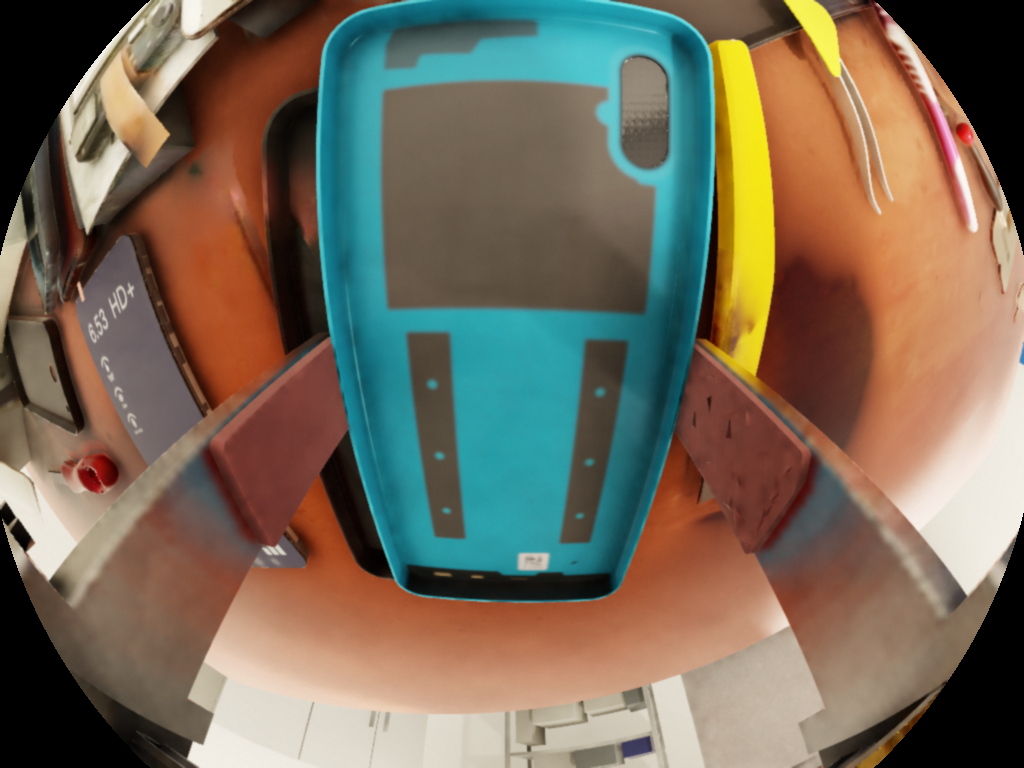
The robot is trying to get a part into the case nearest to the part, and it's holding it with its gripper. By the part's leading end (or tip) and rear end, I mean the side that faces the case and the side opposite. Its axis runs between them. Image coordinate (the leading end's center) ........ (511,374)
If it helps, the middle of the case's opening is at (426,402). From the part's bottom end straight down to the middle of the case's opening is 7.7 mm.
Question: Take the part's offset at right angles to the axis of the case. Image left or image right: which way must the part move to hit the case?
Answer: Image left

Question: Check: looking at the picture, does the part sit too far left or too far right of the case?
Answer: Too far right

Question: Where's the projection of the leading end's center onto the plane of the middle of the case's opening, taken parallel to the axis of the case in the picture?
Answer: (511,362)

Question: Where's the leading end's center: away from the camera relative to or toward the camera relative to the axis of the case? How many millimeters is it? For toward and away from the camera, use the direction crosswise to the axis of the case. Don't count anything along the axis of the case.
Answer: Toward, 17.0 mm

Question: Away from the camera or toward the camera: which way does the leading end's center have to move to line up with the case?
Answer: Away

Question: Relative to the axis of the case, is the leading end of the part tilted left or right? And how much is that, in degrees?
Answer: Right, 1.0°

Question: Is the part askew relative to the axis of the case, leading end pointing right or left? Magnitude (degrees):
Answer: Right, 1.0°

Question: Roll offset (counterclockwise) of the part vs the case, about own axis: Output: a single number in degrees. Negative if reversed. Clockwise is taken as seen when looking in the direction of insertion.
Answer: -0.8

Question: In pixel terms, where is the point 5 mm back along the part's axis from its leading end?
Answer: (511,384)

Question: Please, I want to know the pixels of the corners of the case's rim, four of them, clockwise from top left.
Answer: (267,107), (587,69), (553,583), (363,574)

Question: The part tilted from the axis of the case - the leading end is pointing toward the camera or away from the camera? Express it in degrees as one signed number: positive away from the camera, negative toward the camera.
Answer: -0.4

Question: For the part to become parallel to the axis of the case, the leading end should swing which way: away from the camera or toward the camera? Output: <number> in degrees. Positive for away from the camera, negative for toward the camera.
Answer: 0.4

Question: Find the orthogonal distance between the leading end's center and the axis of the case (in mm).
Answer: 25.3 mm
